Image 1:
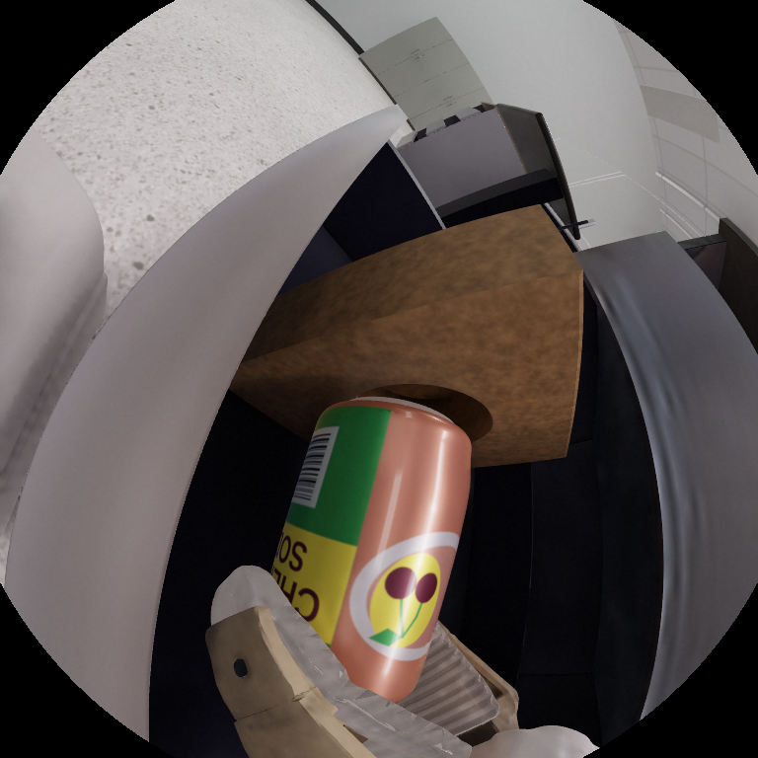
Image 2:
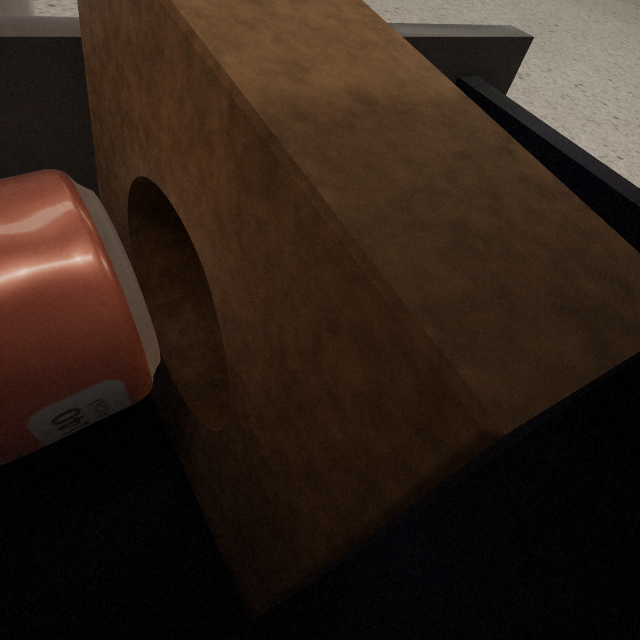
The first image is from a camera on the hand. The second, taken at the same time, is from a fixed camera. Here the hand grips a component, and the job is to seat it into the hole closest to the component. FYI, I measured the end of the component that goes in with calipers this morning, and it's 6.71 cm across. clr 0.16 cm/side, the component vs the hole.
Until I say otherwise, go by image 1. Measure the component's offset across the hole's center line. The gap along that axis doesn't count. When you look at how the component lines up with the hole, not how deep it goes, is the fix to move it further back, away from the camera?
Yes
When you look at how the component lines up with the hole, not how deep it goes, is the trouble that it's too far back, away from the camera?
No
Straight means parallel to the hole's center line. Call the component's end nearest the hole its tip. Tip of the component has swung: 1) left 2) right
2
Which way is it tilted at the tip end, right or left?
right
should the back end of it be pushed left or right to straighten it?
right
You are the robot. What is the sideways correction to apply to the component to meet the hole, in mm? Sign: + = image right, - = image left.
+9.5 mm
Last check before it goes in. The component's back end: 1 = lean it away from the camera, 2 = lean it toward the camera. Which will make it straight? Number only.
2
